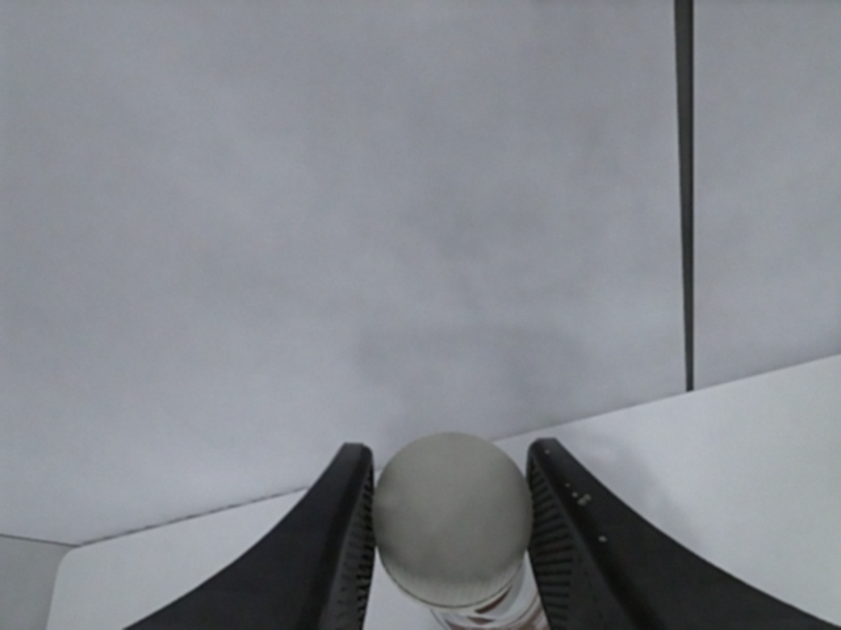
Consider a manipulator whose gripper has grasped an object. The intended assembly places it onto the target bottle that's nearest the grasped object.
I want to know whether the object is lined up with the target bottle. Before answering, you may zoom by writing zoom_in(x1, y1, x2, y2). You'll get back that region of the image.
zoom_in(310, 320, 620, 630)
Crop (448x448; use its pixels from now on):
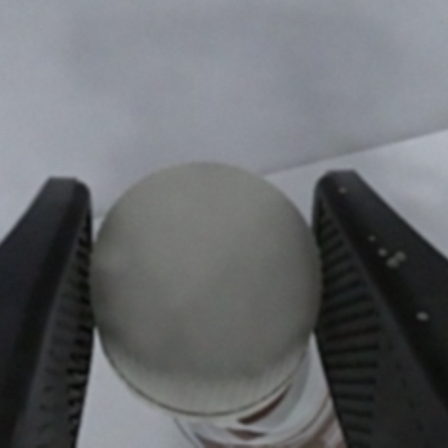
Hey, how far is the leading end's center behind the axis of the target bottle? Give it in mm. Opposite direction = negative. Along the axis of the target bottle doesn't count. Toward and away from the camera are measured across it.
+2.5
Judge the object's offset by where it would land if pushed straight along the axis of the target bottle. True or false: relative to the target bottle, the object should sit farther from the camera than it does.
False
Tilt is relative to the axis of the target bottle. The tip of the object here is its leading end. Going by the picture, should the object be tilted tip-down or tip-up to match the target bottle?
tip-up
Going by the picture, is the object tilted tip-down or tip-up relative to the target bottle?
tip-down
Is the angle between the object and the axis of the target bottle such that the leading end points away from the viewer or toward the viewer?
away
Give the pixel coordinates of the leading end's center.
(202, 305)
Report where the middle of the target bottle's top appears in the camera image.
(229, 349)
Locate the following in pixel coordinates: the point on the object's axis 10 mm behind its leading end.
(204, 277)
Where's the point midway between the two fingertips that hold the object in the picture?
(202, 223)
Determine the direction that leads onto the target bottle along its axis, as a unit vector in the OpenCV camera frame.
[0.38, 0.46, 0.80]
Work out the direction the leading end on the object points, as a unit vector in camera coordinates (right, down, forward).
[0.02, 0.67, 0.74]
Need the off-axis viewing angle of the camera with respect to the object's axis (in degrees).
22
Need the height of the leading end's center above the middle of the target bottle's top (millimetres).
9.5
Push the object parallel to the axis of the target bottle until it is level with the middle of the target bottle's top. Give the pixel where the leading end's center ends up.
(223, 314)
